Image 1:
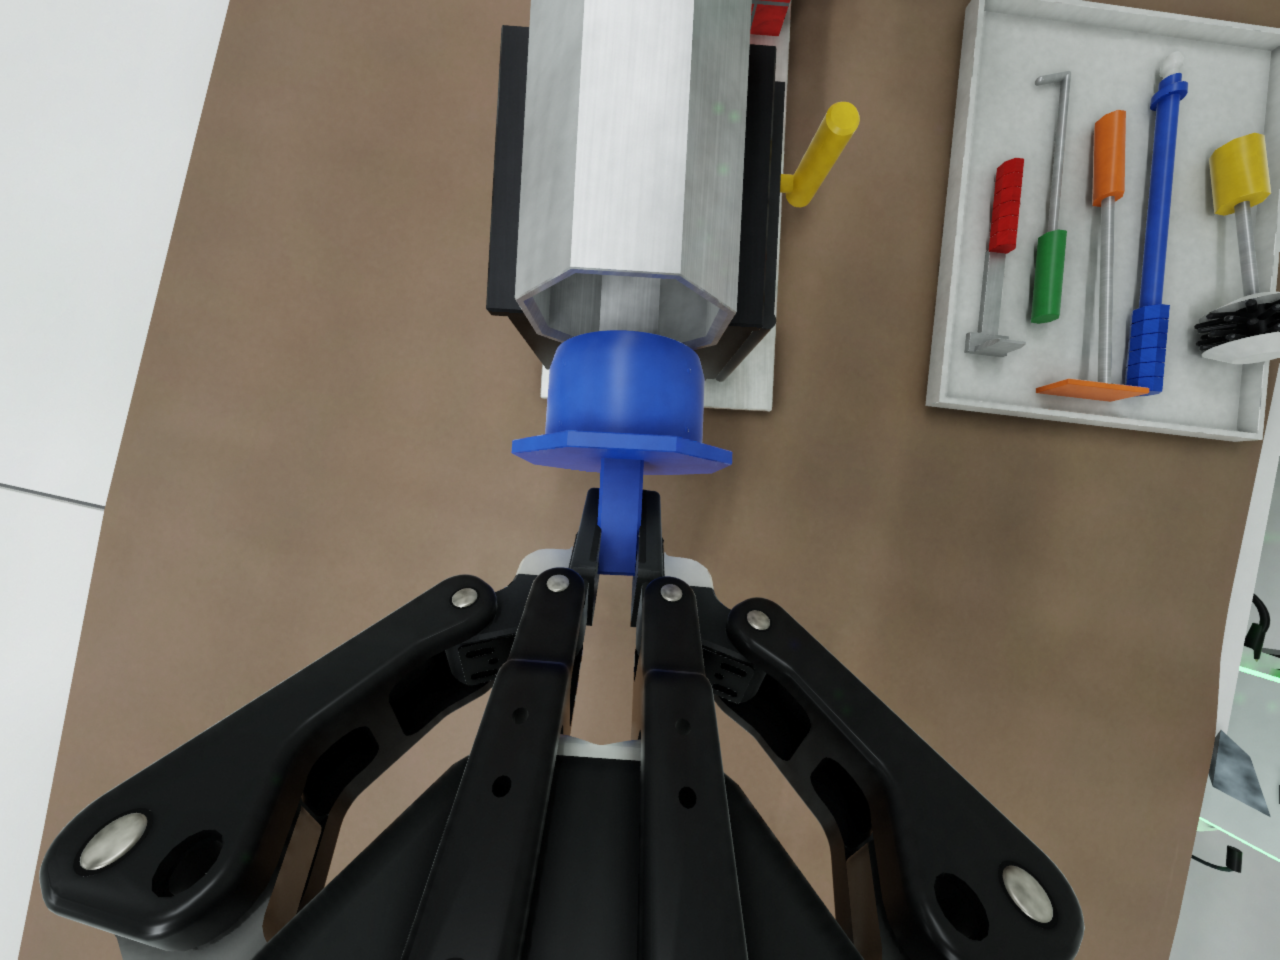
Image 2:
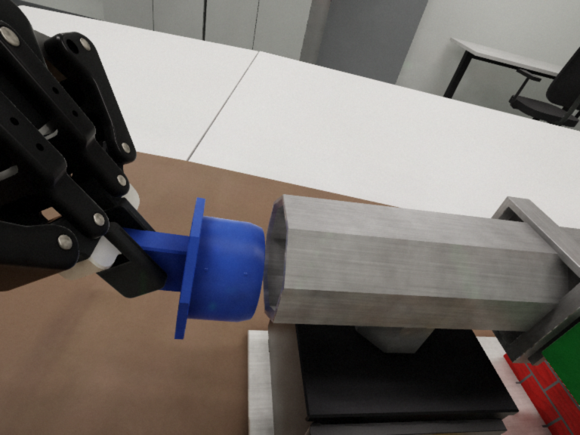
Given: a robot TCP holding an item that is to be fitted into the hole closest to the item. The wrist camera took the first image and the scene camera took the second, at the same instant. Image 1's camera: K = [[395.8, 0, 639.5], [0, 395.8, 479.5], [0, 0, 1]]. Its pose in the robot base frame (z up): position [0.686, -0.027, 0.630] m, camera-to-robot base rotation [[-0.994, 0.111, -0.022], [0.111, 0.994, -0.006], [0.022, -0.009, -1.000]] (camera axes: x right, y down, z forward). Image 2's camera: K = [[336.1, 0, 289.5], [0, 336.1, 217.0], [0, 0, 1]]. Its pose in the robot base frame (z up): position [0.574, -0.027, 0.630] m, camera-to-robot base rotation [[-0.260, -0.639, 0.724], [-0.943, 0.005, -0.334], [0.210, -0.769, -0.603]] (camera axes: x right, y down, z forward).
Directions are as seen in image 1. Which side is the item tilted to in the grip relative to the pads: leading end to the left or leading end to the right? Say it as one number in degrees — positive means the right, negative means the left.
-3
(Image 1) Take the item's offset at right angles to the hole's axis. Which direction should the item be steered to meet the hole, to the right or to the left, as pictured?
It should be steered to the left.
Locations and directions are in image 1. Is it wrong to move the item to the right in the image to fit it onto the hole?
Yes
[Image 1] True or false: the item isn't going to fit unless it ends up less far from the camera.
True
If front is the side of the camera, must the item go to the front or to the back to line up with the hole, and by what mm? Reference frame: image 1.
To the front, 11.2 mm.
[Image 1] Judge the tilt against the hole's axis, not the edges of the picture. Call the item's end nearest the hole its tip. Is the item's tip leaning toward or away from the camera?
It's leaning away from the camera.
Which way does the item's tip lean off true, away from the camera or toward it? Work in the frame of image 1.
Away
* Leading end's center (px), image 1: (628, 362)
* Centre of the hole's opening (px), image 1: (626, 324)
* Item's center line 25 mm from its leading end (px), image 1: (624, 439)
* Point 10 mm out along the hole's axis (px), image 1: (625, 358)
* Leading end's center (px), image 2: (254, 272)
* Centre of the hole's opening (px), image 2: (273, 256)
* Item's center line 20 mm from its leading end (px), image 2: (214, 267)
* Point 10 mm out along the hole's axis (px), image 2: (252, 255)
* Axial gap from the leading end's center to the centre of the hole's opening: 7.5 mm
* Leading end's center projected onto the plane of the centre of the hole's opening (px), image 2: (269, 273)
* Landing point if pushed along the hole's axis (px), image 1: (629, 338)
